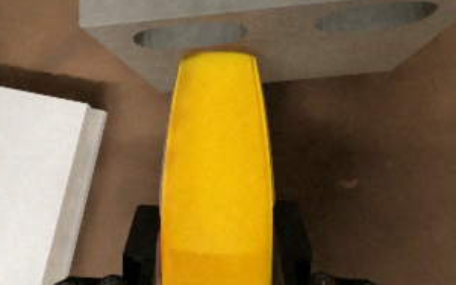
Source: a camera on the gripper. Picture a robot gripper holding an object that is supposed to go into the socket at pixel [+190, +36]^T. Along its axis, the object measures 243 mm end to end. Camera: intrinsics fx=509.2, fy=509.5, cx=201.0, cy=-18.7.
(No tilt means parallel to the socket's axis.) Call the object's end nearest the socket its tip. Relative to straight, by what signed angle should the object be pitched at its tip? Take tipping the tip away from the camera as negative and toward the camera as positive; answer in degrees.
+6°

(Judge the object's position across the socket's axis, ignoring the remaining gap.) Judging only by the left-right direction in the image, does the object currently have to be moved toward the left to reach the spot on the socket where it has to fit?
Yes

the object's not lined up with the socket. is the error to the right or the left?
to the right

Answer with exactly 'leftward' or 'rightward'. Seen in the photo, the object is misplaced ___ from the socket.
rightward

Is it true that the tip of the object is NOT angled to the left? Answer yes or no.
yes

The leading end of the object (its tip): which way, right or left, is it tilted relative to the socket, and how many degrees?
Right, 5°

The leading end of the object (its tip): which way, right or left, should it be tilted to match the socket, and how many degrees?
Left, 5°

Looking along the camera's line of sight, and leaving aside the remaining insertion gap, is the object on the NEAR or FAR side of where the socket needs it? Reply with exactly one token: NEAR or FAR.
FAR
